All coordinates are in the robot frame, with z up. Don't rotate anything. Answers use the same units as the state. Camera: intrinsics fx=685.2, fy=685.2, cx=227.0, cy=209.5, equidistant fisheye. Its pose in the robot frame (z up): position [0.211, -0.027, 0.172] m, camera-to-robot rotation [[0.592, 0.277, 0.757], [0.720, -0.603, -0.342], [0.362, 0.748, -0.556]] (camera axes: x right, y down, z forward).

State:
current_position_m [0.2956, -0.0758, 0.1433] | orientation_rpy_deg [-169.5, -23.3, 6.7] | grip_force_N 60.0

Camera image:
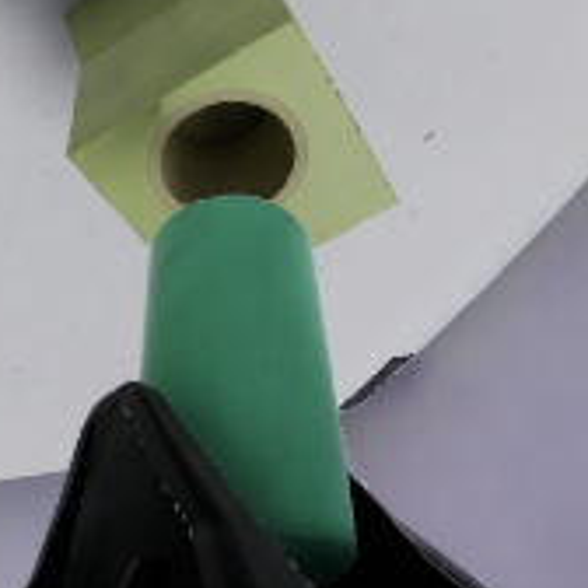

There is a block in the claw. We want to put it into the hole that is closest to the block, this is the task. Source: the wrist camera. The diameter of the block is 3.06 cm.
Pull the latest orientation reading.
[-169.5, -23.3, 6.7]

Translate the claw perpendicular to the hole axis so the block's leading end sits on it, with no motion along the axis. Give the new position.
[0.3022, -0.0764, 0.1459]

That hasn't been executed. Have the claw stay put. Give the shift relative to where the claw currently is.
[0.0000, 0.0000, 0.0000]
